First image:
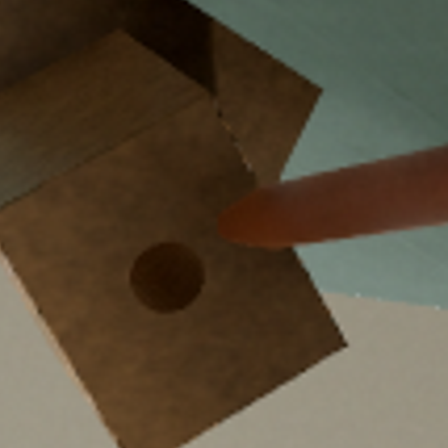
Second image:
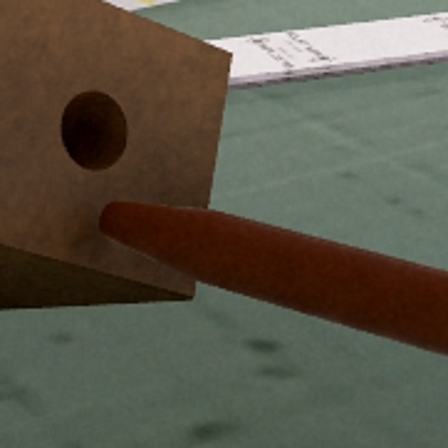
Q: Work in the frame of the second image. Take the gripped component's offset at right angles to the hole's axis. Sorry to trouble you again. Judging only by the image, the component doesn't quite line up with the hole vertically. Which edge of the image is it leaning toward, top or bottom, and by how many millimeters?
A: Bottom, 8.5 mm
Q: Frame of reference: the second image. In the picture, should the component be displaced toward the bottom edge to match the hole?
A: No
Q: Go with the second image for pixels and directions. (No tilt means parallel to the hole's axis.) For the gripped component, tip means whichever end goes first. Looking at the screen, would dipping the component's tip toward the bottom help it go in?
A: Yes
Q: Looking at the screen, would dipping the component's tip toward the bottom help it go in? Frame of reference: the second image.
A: Yes
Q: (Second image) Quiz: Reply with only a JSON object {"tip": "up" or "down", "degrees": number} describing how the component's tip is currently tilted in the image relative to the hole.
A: {"tip": "up", "degrees": 15}
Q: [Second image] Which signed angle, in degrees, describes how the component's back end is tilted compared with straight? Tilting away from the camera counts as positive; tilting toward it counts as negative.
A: +6°
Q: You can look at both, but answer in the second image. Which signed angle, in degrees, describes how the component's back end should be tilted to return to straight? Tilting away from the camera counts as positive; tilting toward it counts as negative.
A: -6°
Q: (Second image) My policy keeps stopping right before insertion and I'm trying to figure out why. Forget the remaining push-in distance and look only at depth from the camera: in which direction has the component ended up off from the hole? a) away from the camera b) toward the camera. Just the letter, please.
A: b
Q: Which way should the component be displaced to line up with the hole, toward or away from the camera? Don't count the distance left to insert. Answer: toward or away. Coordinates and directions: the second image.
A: away
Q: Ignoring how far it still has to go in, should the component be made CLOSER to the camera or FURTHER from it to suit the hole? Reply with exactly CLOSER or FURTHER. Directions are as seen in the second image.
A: FURTHER
